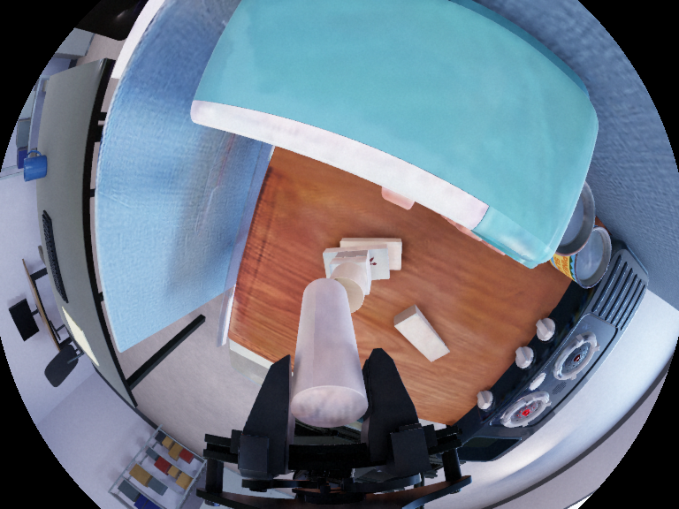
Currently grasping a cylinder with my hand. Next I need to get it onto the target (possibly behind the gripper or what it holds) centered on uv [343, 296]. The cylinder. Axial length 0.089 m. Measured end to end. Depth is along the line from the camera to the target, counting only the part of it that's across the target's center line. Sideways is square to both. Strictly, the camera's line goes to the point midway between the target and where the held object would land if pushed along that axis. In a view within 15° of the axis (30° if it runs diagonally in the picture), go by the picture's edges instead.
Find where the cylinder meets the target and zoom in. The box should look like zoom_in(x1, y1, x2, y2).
zoom_in(180, 230, 400, 450)
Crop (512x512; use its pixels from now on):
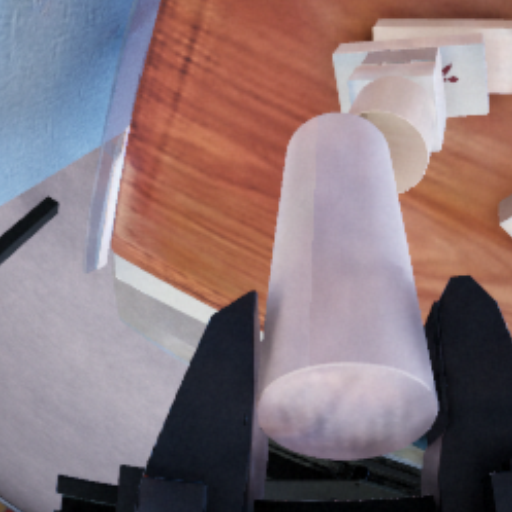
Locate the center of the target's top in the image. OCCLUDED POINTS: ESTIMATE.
x=379, y=154
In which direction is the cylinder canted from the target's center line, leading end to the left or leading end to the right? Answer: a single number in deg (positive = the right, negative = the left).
-14
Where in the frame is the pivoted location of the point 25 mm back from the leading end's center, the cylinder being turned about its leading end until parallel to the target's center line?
x=314, y=204
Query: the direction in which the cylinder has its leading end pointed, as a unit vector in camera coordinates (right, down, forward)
[-0.07, -0.33, 0.94]
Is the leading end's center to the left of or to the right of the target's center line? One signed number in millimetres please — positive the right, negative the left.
-11.1
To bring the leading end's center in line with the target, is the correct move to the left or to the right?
right
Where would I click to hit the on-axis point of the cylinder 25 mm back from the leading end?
x=339, y=206
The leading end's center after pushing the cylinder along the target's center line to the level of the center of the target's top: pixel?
x=344, y=143
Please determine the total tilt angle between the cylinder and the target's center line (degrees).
14°
